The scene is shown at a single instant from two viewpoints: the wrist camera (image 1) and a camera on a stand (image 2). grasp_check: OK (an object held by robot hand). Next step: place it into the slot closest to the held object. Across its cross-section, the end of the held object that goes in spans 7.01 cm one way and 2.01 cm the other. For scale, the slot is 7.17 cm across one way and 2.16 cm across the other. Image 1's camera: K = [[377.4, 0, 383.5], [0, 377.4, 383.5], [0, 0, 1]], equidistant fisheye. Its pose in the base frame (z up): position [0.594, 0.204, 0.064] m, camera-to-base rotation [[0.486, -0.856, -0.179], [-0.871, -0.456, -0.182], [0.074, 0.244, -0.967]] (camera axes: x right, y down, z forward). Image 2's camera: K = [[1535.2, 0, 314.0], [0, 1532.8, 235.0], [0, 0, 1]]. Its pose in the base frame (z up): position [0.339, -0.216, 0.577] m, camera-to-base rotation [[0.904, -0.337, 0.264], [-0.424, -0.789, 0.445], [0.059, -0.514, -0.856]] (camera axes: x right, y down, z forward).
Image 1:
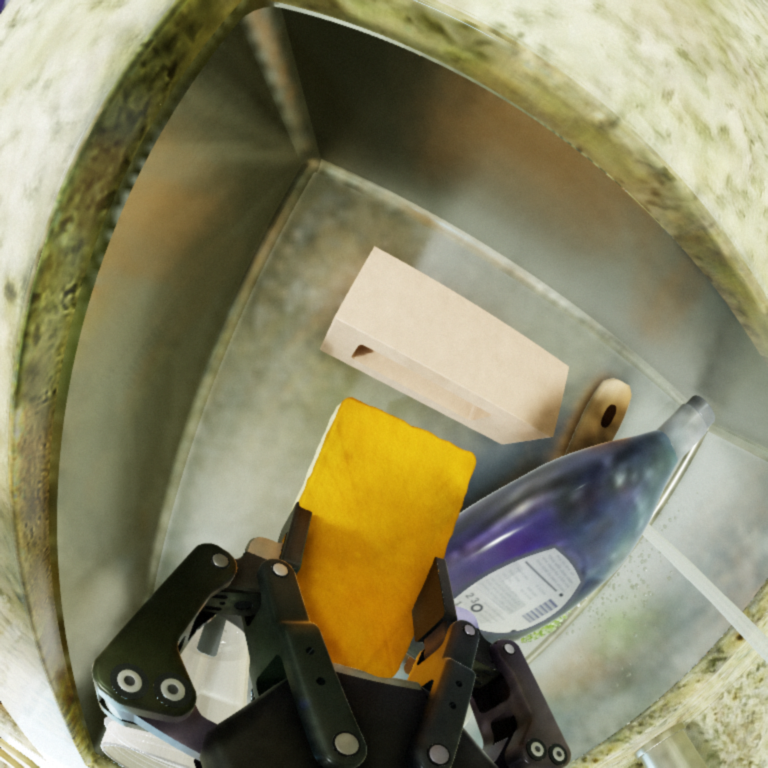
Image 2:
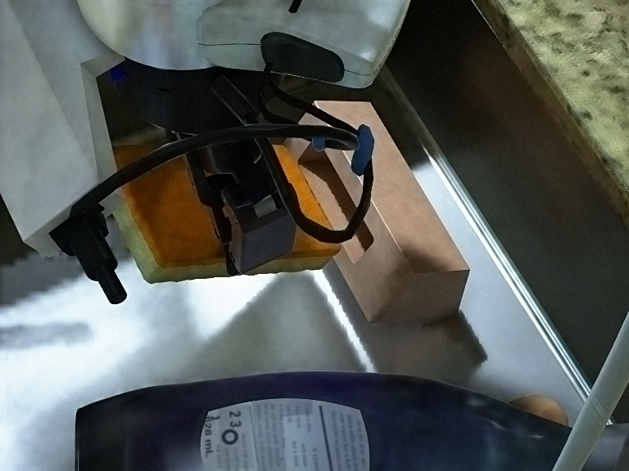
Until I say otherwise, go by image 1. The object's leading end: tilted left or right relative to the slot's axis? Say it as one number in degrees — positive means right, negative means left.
-2

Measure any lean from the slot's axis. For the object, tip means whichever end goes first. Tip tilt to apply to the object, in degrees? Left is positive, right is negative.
-2°

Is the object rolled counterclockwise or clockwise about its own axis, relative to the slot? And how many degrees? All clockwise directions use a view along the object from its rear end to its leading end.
Clockwise, 2°

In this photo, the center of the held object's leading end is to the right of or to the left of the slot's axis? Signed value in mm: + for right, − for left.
2

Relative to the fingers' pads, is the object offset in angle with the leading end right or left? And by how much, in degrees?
Left, 1°

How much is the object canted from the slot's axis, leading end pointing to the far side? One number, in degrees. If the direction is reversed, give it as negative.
1

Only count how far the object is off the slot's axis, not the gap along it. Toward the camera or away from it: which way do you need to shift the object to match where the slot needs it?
Toward

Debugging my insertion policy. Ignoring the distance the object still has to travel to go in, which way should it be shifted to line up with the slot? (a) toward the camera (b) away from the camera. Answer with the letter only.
a
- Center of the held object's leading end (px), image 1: [410, 427]
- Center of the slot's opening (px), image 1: [421, 386]
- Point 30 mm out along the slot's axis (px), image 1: [397, 443]
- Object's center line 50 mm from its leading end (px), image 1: [371, 529]
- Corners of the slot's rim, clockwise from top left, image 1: [360, 343], [493, 415], [470, 421], [349, 357]
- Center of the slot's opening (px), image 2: [334, 199]
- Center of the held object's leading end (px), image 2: [306, 206]
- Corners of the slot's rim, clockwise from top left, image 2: [315, 135], [375, 239], [353, 265], [296, 161]
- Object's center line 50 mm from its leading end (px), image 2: [232, 209]
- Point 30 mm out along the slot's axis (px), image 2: [291, 200]
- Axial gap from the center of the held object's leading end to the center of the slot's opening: 21 mm
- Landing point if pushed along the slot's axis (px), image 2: [335, 205]
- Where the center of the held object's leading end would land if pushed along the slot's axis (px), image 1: [425, 389]

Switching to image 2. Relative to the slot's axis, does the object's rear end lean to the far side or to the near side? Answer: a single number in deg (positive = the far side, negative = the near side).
-2

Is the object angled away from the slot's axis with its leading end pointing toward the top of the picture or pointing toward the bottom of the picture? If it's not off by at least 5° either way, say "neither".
neither
